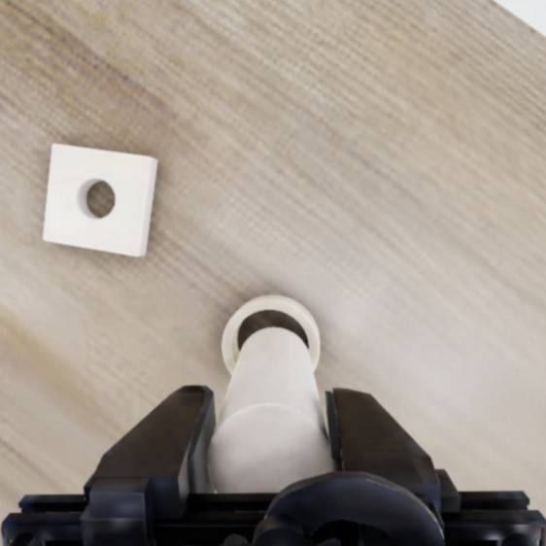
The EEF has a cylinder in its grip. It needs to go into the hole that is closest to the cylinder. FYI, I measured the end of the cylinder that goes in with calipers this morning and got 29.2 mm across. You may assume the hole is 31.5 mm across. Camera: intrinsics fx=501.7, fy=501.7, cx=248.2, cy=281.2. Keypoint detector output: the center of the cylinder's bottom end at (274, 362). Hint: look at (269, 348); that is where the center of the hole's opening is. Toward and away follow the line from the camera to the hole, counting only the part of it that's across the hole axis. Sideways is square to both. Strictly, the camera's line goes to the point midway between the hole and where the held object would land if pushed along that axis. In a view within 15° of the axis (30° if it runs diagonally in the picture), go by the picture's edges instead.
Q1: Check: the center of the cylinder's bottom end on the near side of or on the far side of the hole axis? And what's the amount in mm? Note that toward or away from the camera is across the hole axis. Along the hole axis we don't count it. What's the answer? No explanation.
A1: far side, 3.8 mm
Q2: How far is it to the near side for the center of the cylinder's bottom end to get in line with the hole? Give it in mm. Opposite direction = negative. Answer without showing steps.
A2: 3.8
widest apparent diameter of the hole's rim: 80 px
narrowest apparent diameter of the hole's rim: 76 px
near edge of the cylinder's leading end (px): (286, 329)
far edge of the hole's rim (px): (256, 384)
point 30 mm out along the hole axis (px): (261, 368)
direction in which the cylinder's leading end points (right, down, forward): [0.07, -0.11, 0.99]
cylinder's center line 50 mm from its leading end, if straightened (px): (259, 404)
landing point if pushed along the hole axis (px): (275, 360)
